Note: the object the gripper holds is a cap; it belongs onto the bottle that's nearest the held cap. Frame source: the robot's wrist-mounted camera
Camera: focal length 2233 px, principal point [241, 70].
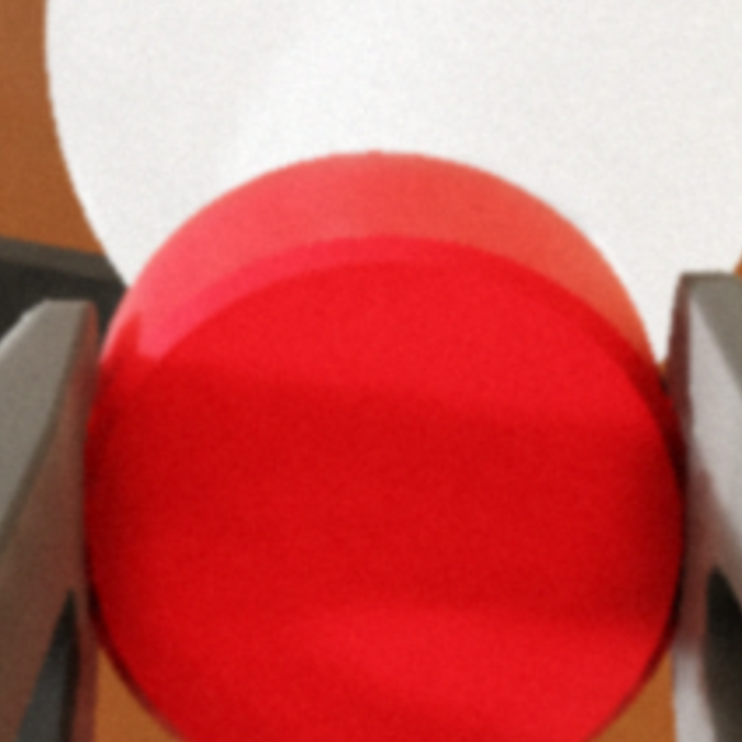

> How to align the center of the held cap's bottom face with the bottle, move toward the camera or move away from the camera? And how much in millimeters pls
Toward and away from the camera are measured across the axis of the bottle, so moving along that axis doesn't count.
1.9 mm away
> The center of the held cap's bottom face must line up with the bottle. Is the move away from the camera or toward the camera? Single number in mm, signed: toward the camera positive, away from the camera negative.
-1.9
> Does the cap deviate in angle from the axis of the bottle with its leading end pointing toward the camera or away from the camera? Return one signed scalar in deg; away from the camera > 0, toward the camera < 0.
-1
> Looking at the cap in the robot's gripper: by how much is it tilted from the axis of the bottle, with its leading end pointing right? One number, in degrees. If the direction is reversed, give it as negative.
-1
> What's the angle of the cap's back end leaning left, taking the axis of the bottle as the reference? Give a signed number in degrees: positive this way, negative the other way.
-1
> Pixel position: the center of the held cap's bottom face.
[375, 420]
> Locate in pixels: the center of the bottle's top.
[461, 346]
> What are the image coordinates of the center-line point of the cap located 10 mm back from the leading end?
[381, 496]
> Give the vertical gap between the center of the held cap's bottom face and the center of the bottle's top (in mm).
16.2
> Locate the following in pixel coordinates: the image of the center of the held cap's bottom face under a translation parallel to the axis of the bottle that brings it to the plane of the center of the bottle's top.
[371, 324]
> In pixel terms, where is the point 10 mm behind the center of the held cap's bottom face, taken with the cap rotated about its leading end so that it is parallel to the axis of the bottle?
[379, 493]
